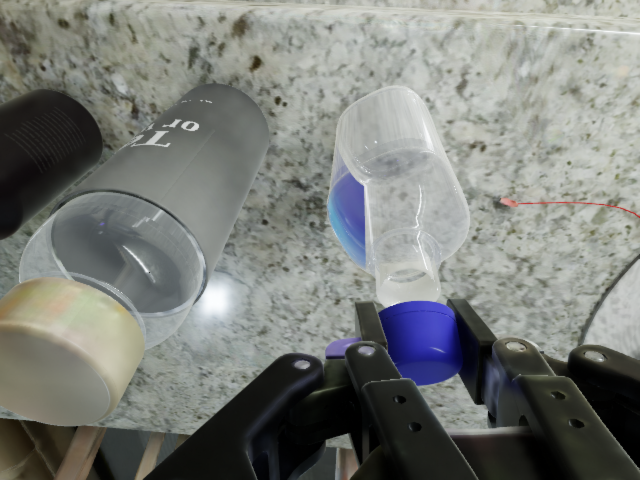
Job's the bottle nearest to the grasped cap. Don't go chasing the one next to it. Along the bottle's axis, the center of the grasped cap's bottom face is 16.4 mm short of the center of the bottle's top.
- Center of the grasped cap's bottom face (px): (412, 320)
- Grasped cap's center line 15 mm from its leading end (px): (418, 360)
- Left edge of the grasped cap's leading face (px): (372, 325)
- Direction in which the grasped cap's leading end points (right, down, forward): [-0.01, -0.79, 0.62]
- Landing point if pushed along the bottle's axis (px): (408, 291)
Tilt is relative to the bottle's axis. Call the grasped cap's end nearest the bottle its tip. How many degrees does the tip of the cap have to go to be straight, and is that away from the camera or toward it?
18°, away from the camera
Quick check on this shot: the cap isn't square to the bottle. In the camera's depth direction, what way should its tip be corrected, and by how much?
Away from the camera, 18°
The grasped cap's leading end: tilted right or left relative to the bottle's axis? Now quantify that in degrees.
Left, 1°
